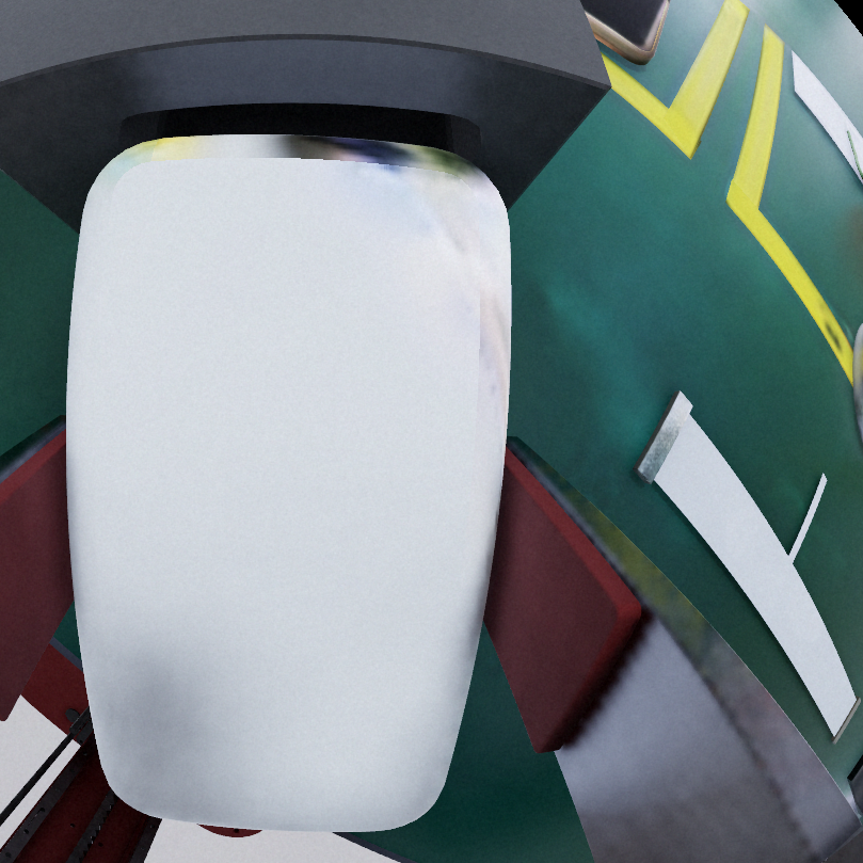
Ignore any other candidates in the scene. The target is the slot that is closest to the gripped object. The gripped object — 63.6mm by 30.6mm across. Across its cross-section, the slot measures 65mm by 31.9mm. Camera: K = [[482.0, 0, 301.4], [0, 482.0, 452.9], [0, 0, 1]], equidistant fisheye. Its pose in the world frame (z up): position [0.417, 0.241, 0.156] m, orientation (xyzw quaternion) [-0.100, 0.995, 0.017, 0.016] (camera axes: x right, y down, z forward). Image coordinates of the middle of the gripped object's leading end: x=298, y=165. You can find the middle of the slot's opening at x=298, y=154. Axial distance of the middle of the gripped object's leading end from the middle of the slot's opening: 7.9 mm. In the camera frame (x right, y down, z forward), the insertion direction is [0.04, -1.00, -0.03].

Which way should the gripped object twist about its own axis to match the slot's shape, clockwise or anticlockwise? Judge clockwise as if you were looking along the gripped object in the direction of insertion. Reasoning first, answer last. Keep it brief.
Across its leading end, its midline runs from x=149, y=168 to x=449, y=179
Matched to the slot, that would run from x=151, y=170 to x=451, y=177
So it's rolled about 2° clockwise
So: Anticlockwise

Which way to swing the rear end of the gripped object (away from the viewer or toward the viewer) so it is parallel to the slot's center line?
Toward

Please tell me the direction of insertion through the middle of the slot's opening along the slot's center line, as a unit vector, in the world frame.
[0.16, -0.99, 0.00]

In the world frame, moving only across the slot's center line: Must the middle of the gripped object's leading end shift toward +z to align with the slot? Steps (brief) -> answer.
Move to the right ≈ -0.2 mm, along [-0.99, -0.16, -0.07]
Move away from the viewer ≈ 8.4 mm, along [0.07, 0.01, -1.00]
z: -0.2 × -0.07 + 8.4 × -1.0 = -8.4 mm
So: No

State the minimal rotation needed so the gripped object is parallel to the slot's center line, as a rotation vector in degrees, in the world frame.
[4, 1, 0]

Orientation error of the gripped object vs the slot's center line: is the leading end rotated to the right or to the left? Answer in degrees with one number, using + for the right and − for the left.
0

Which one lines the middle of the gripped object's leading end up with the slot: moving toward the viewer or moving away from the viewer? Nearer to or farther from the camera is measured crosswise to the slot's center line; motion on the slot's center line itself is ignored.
Away

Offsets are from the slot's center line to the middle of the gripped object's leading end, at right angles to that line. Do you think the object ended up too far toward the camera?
Yes

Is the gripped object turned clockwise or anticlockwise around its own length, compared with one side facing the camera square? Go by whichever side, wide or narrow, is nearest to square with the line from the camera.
Anticlockwise
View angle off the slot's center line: 56°
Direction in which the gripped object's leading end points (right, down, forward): [0.05, -0.99, -0.11]
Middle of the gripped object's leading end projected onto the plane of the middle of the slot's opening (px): x=300, y=129
